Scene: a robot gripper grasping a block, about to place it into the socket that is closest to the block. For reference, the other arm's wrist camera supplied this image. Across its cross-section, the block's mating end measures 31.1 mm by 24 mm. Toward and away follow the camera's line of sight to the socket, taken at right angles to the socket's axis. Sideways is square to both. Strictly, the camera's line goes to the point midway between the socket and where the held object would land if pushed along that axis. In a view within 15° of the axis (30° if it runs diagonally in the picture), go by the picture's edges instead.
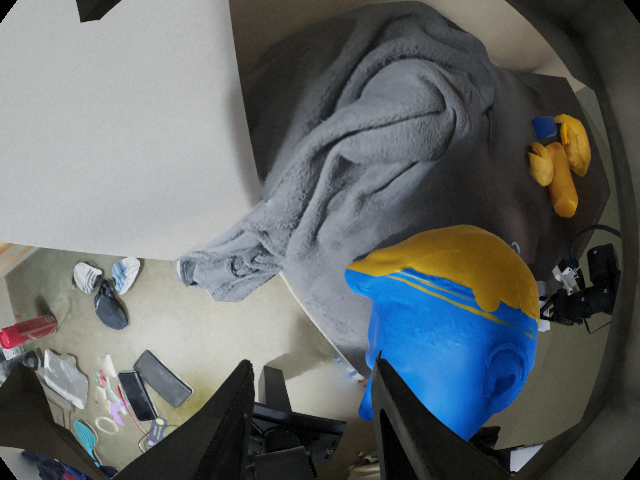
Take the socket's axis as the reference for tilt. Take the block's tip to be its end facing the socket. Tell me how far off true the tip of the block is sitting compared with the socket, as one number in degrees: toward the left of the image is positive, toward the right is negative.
-8°
